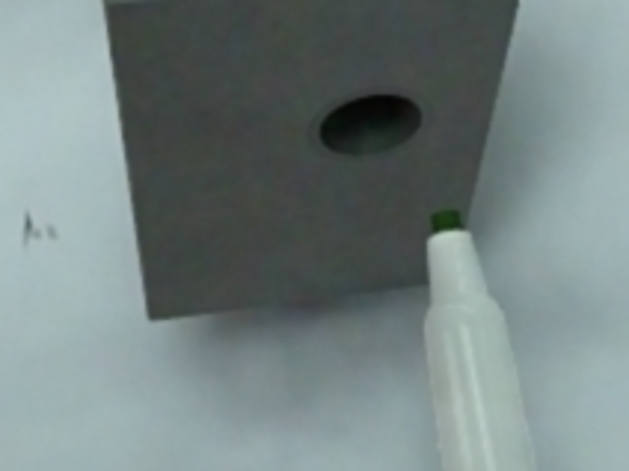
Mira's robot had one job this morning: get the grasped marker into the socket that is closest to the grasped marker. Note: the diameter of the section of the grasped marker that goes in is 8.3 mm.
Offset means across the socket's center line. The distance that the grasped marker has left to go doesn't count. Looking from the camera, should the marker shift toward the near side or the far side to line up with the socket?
Far side
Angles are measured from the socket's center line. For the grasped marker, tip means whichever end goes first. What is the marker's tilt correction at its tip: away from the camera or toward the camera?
The tip needs 7° away from the camera.
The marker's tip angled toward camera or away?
toward
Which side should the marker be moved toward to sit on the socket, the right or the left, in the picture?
left
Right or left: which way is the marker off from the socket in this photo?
It's off to the right.
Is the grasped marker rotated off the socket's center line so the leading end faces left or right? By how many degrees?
3° right
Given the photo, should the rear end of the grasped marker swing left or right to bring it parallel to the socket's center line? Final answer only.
Right
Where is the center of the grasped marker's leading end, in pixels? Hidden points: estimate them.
(444, 215)
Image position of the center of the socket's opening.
(370, 125)
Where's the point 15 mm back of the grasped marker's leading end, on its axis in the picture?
(470, 362)
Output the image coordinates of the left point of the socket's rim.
(319, 138)
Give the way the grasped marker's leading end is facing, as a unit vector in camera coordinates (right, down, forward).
[-0.15, -0.92, 0.35]
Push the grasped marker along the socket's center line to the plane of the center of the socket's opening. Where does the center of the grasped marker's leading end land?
(417, 102)
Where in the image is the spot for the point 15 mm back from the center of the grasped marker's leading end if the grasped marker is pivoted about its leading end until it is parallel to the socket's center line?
(478, 353)
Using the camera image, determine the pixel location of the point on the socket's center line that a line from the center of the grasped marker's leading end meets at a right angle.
(396, 238)
